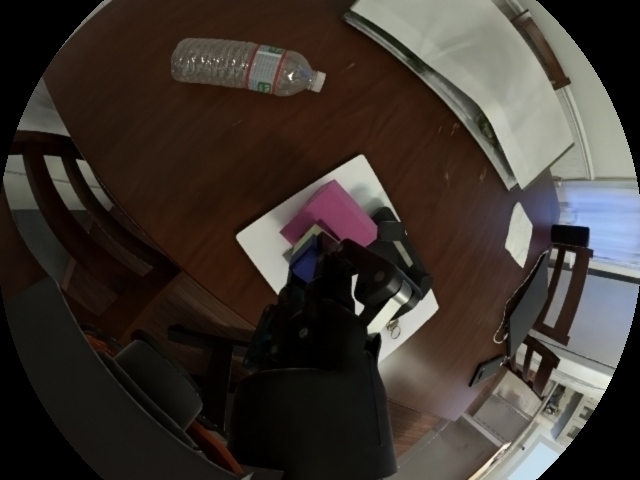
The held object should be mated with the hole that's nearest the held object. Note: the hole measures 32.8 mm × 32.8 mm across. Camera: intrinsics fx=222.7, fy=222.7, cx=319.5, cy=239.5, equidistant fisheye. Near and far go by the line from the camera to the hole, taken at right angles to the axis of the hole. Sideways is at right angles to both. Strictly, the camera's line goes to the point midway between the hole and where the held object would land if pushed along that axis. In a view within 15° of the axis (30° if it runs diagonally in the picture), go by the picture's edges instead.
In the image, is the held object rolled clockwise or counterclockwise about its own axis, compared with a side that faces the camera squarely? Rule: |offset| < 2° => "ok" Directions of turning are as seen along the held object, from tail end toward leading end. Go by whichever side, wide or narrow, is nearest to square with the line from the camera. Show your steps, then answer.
Across its leading end, its midline runs from (304, 234) to (329, 253)
Square to the camera, that would run from (301, 242) to (333, 246)
So it's rolled about 33° clockwise
So: Clockwise

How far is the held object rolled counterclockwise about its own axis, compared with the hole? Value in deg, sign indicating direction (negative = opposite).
+4

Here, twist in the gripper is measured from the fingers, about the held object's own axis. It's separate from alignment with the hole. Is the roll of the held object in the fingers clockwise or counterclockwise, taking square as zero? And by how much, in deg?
Counterclockwise, 3°

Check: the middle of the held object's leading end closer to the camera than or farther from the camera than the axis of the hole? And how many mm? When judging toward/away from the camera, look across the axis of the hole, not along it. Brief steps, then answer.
Leading end at (317, 244), hole at (320, 239)
Gap along the axis ≈ 10.2 mm
Pushed straight in, it lands at (320, 239)
Its miss has a component of 0.4 px farther from the camera
Scale that way ≈ 0.84 px/mm
Offset = 0.4 / 0.84 = 0.5 mm
So: Farther, 0.5 mm

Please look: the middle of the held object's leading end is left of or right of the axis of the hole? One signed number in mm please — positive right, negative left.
-0.3

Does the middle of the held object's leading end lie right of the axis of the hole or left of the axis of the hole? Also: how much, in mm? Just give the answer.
Left, 0.3 mm

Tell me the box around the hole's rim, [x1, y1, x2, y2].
[299, 218, 343, 258]

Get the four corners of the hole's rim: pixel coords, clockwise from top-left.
(299, 236), (320, 218), (343, 241), (320, 258)

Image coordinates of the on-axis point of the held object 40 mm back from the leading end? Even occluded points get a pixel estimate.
(314, 268)

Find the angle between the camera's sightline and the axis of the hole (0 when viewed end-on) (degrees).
31°

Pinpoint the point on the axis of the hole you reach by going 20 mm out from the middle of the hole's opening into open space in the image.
(315, 248)

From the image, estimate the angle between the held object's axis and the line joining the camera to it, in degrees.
31°

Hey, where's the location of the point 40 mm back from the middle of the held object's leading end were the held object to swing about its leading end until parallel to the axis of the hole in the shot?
(304, 266)
